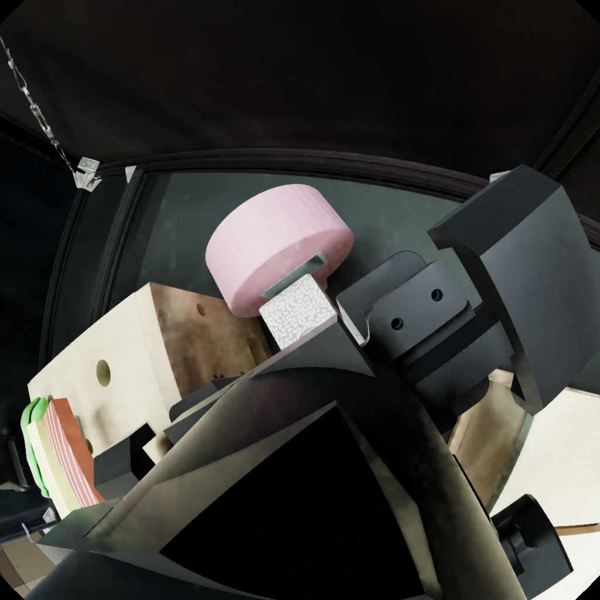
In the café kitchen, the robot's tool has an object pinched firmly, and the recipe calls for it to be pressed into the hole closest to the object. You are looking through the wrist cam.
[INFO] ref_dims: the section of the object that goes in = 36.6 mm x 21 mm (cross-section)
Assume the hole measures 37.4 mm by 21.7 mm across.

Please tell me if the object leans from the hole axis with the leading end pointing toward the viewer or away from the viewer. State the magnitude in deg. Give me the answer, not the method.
5 deg away
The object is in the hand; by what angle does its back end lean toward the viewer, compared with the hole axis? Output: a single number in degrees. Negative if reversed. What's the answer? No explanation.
5
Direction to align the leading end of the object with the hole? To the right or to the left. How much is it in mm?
9 mm right
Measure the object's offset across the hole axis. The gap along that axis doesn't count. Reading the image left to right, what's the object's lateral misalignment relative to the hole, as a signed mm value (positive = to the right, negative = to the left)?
-9 mm
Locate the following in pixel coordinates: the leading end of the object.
(289, 294)
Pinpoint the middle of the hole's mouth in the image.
(295, 277)
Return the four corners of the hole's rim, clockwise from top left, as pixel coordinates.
(263, 293), (317, 254), (324, 264), (277, 298)
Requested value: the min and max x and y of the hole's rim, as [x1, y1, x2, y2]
[263, 254, 324, 298]
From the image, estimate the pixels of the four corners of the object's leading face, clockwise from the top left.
(257, 308), (308, 271), (318, 282), (272, 314)
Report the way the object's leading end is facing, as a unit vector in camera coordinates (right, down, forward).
[-0.50, -0.79, 0.35]
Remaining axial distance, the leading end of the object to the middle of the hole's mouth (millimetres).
5 mm
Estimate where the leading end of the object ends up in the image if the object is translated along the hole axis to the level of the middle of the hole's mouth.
(284, 287)
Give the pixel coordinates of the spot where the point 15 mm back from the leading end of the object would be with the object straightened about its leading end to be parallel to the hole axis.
(302, 315)
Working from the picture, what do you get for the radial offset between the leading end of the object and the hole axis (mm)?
9
